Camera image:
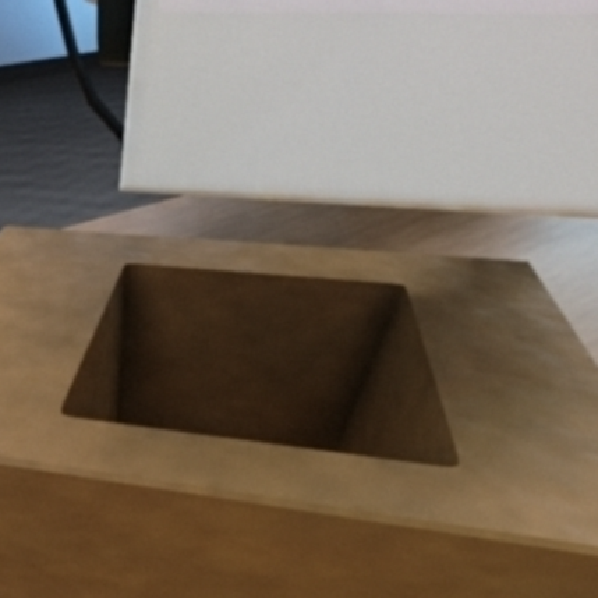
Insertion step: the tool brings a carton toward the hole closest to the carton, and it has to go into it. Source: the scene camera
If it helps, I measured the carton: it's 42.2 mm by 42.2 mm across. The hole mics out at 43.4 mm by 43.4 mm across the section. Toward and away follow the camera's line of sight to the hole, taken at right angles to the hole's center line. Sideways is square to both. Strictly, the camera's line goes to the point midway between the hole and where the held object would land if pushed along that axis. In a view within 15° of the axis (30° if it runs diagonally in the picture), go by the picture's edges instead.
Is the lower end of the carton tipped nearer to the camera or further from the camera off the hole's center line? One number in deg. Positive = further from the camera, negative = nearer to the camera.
-16
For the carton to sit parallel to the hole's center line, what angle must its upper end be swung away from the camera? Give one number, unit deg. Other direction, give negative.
-16
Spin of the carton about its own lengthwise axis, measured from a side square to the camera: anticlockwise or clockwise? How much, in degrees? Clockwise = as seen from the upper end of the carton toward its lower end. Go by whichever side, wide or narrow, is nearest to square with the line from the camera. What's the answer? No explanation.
8 deg anticlockwise
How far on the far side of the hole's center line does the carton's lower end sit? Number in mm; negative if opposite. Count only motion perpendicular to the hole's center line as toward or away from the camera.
3.0
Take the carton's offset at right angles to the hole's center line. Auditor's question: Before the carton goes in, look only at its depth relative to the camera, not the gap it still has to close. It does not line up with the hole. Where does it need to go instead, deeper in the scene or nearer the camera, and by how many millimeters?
Nearer the camera, 3.0 mm
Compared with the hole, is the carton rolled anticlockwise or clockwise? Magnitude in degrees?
1 deg anticlockwise
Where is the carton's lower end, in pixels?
(327, 198)
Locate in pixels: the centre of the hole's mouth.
(253, 341)
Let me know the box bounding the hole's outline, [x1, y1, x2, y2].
[57, 262, 462, 469]
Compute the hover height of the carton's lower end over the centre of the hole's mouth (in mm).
16.9
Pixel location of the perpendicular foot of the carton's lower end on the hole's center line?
(286, 203)
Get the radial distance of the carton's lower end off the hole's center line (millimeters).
5.1
